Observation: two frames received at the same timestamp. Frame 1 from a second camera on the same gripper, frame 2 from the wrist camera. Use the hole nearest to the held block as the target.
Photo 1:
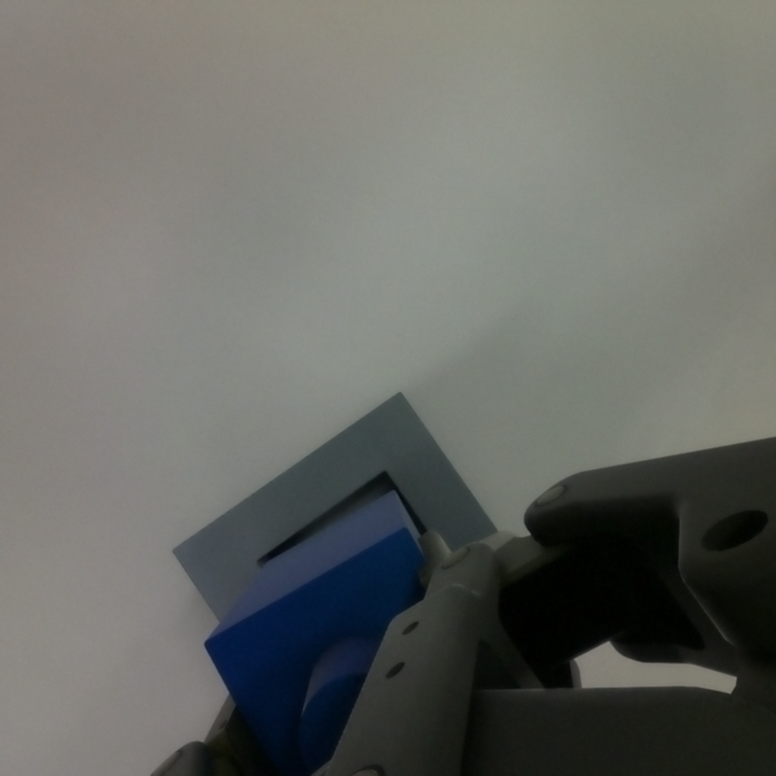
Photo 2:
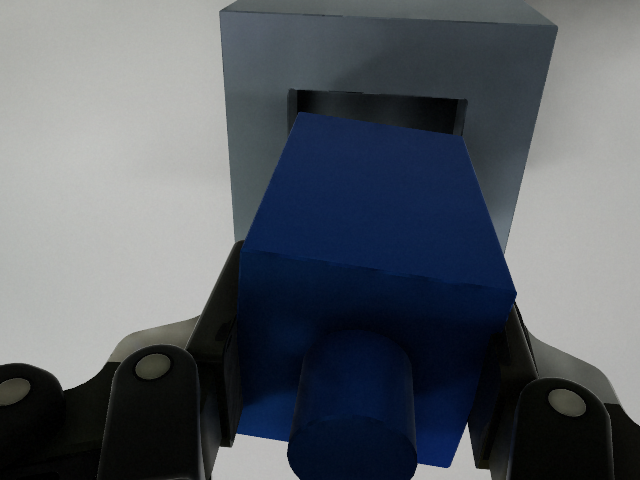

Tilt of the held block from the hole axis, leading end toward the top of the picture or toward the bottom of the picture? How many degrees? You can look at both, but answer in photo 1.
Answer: 1° up

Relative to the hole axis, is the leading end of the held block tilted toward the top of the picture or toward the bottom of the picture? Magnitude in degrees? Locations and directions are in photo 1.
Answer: 1° up

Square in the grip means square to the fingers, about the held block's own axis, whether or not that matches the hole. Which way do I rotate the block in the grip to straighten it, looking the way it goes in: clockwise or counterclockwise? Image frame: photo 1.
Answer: counterclockwise

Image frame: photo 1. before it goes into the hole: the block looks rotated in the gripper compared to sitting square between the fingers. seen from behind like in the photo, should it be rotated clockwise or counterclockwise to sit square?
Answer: counterclockwise

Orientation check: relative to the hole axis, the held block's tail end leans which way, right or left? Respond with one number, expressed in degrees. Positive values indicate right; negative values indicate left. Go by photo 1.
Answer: -1

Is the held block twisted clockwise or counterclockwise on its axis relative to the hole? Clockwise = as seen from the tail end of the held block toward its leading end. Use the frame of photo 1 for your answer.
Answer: Clockwise

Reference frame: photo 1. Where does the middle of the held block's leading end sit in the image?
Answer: [366, 590]

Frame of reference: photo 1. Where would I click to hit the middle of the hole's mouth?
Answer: [365, 580]

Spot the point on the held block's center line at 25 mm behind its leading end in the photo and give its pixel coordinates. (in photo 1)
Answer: [365, 616]

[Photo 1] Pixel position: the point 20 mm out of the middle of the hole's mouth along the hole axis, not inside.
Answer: [365, 596]

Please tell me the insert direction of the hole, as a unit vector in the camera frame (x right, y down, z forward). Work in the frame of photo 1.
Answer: [-0.03, 0.07, 1.00]

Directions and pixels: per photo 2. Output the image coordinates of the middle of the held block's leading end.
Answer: [366, 197]

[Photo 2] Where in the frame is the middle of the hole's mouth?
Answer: [369, 176]

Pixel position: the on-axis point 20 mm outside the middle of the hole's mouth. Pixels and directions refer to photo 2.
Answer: [366, 206]

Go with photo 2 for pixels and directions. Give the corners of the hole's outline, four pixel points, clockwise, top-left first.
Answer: [287, 88], [467, 98], [442, 252], [288, 239]

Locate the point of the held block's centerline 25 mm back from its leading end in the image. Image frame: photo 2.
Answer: [364, 242]

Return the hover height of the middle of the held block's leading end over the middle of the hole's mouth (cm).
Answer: 1.44

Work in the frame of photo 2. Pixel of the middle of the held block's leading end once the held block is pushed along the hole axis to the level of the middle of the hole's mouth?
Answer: [369, 176]

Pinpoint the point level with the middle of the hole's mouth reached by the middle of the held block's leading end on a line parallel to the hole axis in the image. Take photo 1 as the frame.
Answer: [366, 579]

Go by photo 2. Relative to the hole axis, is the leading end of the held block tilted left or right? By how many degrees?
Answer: 1° left
